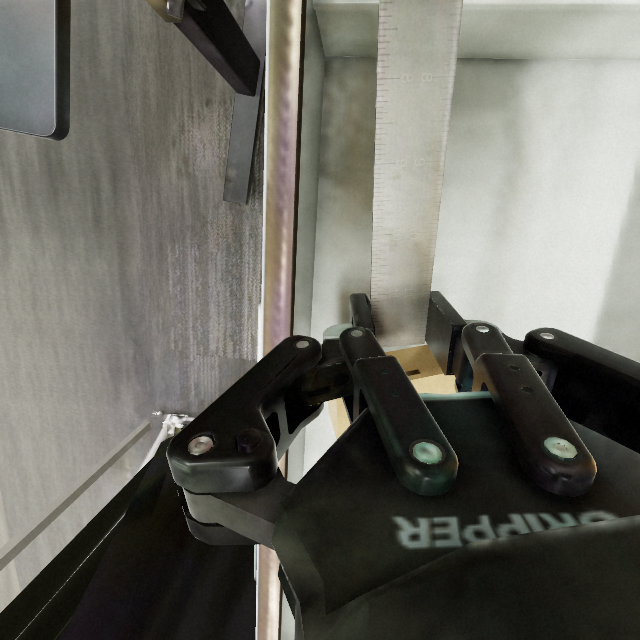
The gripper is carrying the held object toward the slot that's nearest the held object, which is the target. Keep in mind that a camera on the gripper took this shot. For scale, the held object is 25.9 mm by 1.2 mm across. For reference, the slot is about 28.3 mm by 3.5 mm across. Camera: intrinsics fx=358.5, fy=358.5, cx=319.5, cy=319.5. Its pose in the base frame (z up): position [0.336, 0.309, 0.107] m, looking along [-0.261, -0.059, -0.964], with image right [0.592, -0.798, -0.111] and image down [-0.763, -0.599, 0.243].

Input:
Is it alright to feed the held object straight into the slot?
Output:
No. Swing the held object's tail end 8 degrees closer to the camera, pivoting on its leading end. Roll it 6 degrees counterclockwise, as seen from its tail end. Move the held object 11 mm farther from the camera. Then push it straight in.
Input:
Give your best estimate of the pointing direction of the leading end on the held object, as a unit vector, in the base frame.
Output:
[-0.77, -0.59, -0.23]
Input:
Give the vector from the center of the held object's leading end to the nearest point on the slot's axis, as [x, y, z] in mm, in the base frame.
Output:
[4.0, 1.1, -10.0]
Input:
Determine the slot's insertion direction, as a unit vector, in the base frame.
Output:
[-0.74, -0.57, -0.36]
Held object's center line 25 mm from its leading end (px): [400, 295]
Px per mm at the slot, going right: 1.9
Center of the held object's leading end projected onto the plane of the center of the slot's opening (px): [392, 391]
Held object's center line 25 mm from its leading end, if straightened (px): [400, 299]
